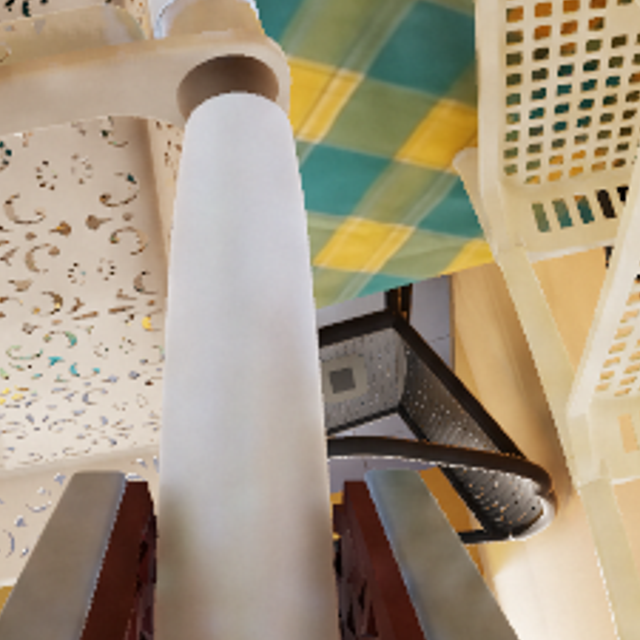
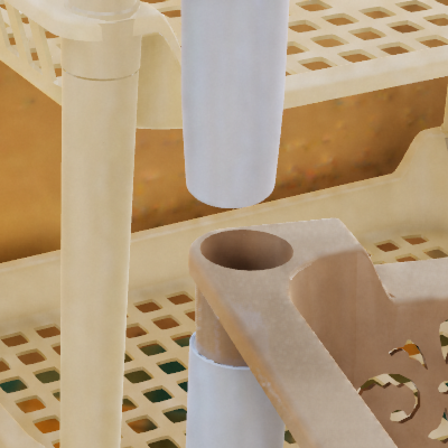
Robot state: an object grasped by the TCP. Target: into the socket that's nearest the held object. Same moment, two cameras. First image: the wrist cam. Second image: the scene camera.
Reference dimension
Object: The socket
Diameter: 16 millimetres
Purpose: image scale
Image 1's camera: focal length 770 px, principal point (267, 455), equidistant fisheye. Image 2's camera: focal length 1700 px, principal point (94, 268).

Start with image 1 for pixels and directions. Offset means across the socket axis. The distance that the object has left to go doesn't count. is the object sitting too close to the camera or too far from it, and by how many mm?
too close to the camera, 4 mm

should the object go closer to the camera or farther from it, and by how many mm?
farther from the camera, 4 mm

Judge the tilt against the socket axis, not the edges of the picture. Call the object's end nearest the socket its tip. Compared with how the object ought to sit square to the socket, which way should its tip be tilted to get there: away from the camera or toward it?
Toward it

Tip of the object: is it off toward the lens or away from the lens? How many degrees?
Away from the lens, 6°

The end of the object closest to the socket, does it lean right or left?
It leans right.

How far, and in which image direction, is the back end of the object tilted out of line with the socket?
8° to the left
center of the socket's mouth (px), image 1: (227, 94)
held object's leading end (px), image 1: (238, 132)
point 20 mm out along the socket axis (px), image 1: (249, 183)
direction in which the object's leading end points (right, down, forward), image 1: [-0.03, -0.89, 0.45]
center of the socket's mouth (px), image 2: (246, 250)
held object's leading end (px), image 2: (230, 184)
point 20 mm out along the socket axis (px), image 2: (253, 144)
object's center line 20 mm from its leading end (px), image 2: (232, 82)
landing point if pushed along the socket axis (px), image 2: (226, 253)
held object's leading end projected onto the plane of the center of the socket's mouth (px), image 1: (224, 76)
